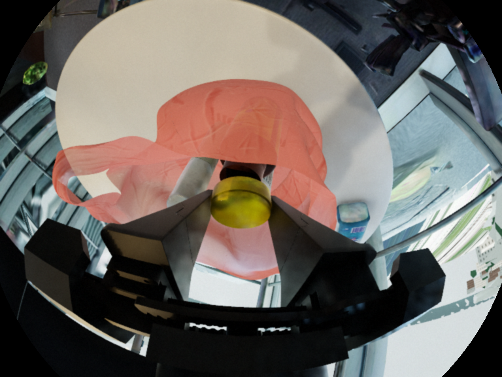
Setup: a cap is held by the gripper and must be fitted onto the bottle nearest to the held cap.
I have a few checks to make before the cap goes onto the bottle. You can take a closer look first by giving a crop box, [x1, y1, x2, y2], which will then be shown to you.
[190, 130, 290, 230]
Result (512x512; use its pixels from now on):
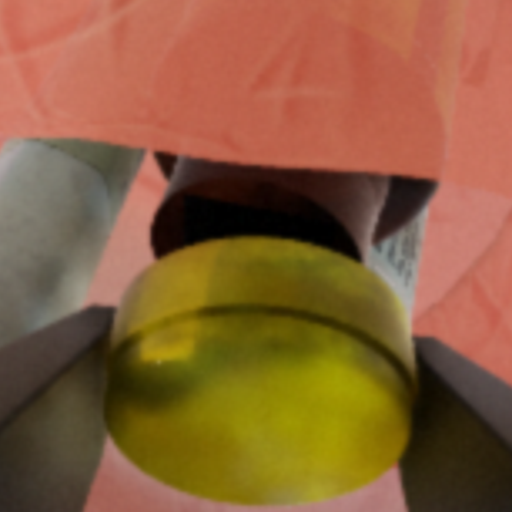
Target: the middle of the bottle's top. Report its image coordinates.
(255, 260)
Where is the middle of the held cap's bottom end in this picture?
(262, 341)
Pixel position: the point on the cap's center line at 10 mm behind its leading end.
(258, 404)
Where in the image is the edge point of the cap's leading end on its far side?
(238, 420)
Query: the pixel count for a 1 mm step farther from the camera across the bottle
4.6
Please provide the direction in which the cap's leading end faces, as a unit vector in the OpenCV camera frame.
[0.02, -0.76, 0.65]
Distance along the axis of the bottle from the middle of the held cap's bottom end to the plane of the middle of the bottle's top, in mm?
13.3 mm
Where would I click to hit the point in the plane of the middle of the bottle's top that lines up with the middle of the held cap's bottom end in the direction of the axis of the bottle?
(282, 267)
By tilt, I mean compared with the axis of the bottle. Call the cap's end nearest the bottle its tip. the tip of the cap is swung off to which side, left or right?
left
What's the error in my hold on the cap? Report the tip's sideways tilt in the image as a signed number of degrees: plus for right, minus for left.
-9°
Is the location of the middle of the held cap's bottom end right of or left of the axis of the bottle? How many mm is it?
4.0 mm right
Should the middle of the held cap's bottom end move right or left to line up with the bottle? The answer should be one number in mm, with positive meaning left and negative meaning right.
4.0
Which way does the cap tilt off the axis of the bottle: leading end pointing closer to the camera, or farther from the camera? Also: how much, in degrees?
2° farther
